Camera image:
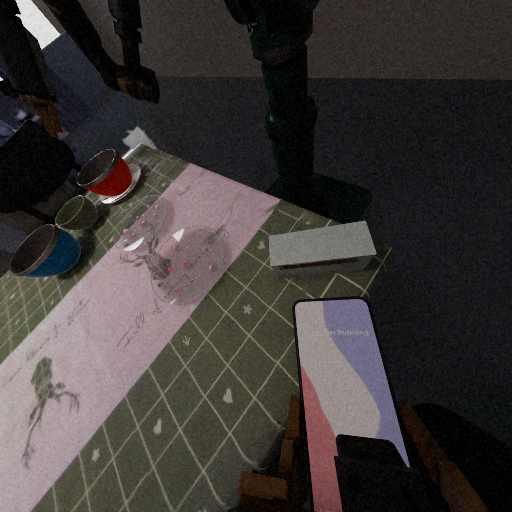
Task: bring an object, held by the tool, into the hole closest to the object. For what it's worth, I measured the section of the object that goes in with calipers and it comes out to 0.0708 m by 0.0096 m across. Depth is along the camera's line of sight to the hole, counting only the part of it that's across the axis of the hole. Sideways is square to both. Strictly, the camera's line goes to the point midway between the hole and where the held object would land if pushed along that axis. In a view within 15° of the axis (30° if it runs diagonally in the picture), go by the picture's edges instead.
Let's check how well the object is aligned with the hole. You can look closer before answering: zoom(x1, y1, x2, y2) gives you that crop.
zoom(130, 210, 420, 500)
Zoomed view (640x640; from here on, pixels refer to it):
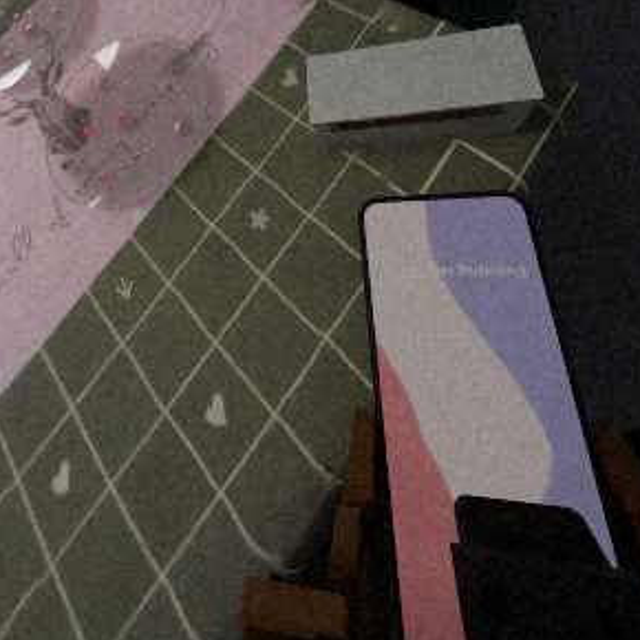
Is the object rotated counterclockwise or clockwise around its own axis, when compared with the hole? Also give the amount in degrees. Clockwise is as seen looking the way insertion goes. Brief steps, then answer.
Across its leading end, its midline runs from [366, 198] to [510, 189]
Matched to the hole, that would run from [366, 198] to [510, 190]
So it's rolled about 1° counterclockwise
Answer: Counterclockwise, 1°
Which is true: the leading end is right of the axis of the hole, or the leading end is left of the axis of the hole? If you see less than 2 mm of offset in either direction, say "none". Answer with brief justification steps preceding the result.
Leading end at [435, 194], hole at [411, 119]
Gap along the axis ≈ 40.5 mm
Pushed straight in, it lands at [420, 111]
Its miss has a component of 10.8 px right
Scale that way ≈ 2.08 px/mm
Offset = 10.8 / 2.08 = 5.2 mm
Answer: Right
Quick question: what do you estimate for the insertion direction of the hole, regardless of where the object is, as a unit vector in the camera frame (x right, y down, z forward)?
[-0.01, -0.91, 0.41]
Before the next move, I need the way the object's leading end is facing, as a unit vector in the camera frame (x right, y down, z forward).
[-0.01, -0.92, 0.40]
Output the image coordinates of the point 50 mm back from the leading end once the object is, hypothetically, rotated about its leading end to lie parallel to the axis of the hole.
[457, 321]
